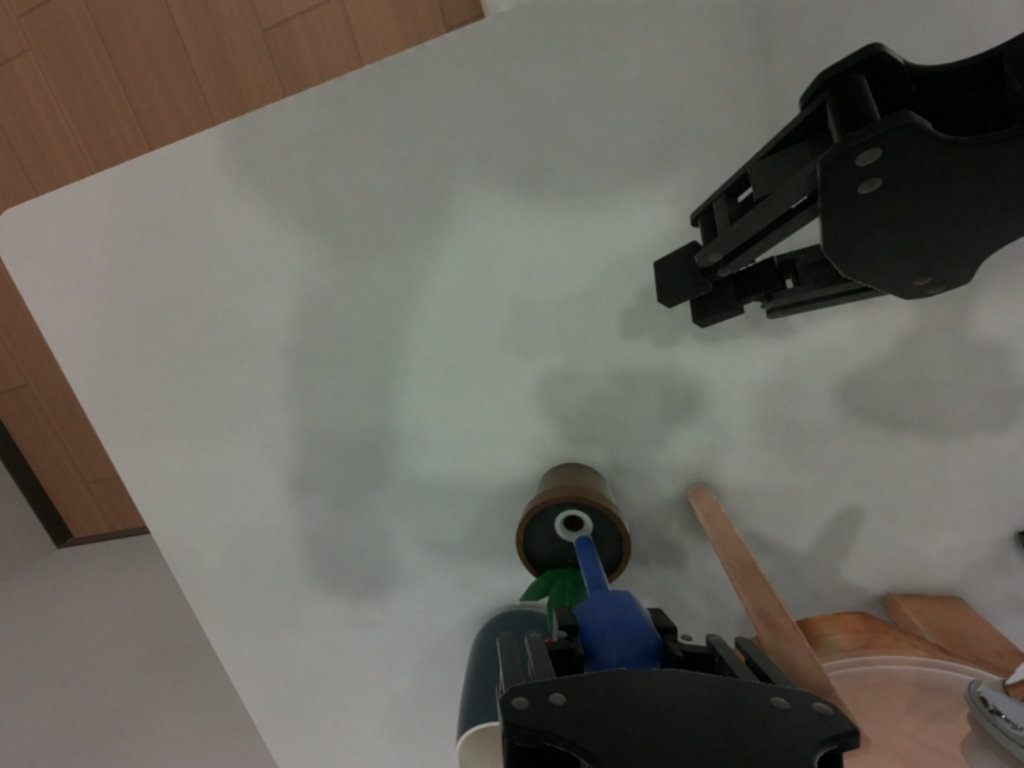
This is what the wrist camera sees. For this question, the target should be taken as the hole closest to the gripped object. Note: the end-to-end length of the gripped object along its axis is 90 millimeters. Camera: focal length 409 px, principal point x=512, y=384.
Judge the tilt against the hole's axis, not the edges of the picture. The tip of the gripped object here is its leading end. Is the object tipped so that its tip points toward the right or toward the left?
Its tip points toward the left.
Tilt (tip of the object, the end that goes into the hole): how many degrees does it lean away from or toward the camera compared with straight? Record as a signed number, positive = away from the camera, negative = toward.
6.0°
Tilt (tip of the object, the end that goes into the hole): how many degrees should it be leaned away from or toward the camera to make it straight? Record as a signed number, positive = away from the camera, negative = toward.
-6.0°
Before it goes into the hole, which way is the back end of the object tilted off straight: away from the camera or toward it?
The back end is tilted 6.0° toward the camera.
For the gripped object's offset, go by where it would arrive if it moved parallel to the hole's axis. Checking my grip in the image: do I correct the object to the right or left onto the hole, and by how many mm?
Left, 4.6 mm
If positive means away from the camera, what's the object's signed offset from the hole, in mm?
+4.3 mm
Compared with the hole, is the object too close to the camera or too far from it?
Too far
